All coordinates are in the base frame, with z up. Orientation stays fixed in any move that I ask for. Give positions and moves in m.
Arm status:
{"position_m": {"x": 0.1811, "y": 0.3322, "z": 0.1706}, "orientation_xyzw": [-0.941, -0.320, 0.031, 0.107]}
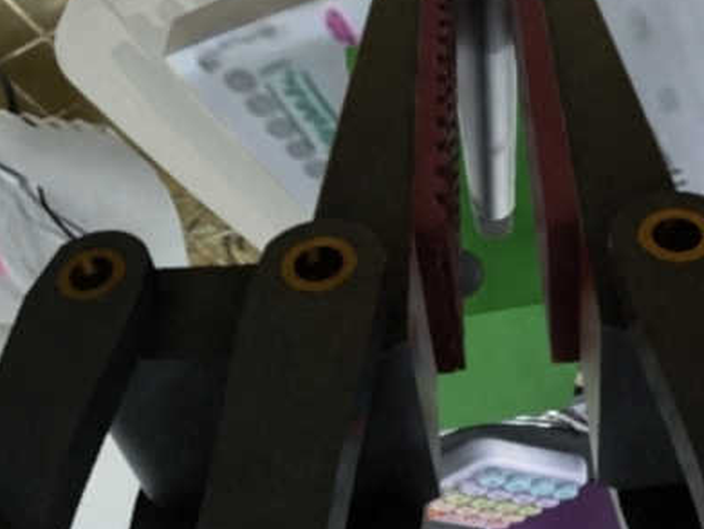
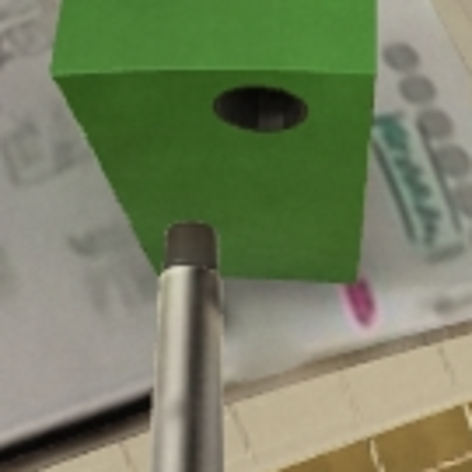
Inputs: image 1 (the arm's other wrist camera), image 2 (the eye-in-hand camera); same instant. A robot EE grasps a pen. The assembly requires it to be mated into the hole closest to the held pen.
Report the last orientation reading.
[-0.941, -0.320, 0.031, 0.107]
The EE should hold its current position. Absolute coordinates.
{"x": 0.1811, "y": 0.3322, "z": 0.1706}
